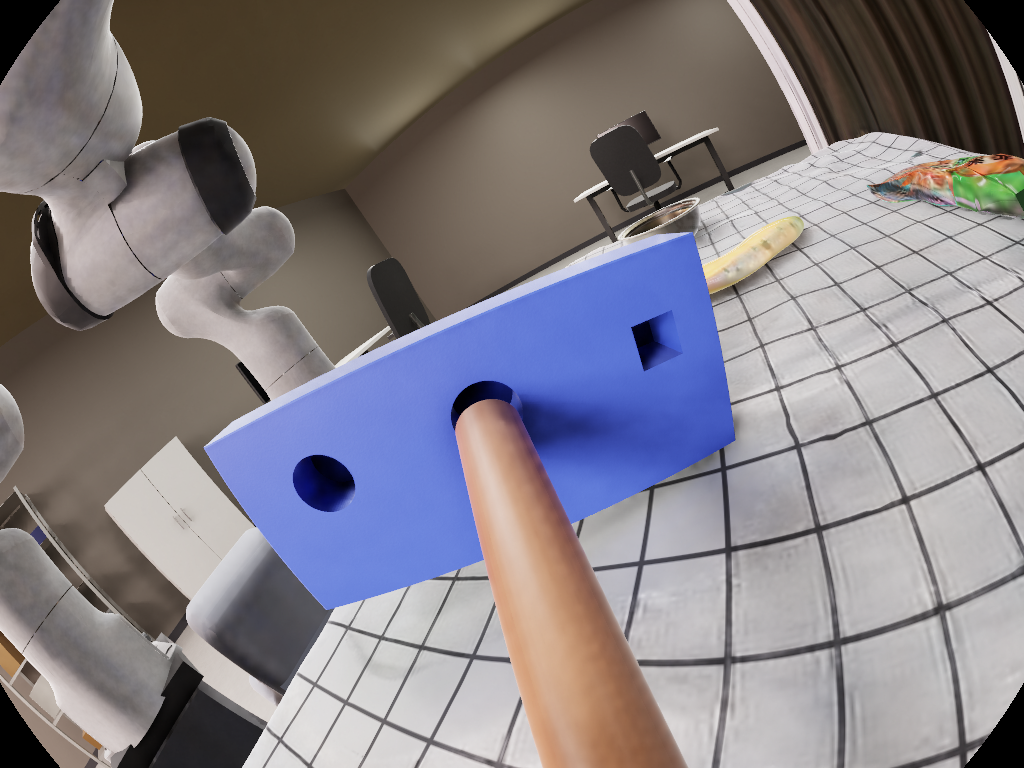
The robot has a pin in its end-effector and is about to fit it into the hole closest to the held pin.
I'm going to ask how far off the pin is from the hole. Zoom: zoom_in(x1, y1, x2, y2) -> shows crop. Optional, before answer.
zoom_in(330, 300, 630, 600)
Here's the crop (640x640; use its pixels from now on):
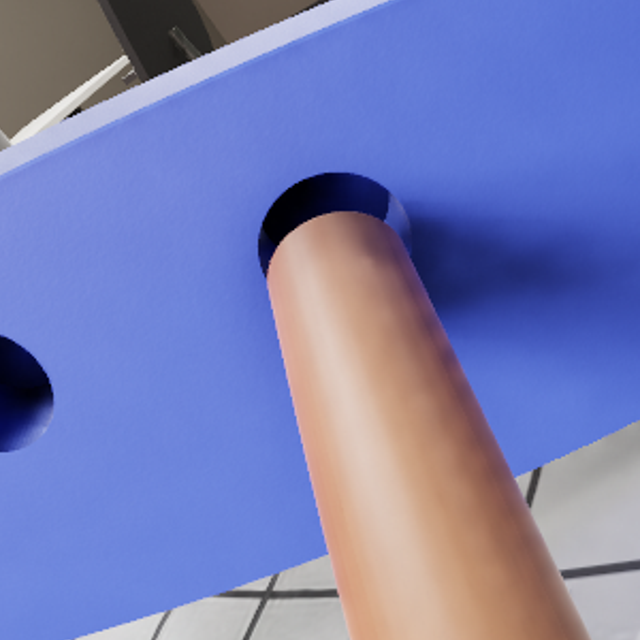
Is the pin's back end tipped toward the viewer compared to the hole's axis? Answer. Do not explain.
No
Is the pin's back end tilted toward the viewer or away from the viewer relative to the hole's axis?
Away
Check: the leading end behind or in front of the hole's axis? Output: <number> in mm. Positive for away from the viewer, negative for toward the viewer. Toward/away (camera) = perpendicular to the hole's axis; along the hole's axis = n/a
4
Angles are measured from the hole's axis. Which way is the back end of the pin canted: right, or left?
It's canted right.
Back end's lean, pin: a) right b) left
a
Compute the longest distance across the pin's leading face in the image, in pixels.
142 px
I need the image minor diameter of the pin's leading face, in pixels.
115 px
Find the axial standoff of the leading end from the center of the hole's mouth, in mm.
2 mm
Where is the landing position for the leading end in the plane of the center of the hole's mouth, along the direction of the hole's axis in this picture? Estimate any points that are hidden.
(335, 265)
